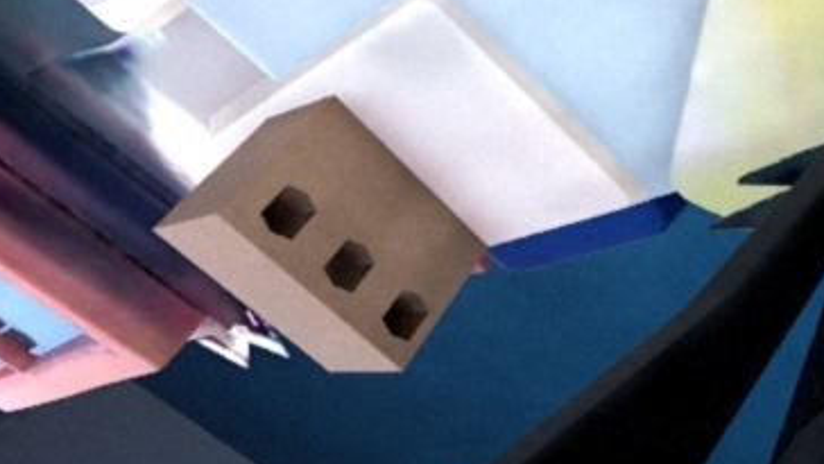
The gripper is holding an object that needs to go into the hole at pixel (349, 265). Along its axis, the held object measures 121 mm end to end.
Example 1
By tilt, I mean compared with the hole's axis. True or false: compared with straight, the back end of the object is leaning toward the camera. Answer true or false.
true

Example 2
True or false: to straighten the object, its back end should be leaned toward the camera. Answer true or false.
false

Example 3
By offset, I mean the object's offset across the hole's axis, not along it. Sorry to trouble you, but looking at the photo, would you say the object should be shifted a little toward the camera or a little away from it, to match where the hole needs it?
away

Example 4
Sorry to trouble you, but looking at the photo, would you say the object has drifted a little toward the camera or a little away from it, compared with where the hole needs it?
toward

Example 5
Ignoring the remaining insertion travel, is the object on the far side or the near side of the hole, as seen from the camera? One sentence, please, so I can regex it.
It is on the near side.
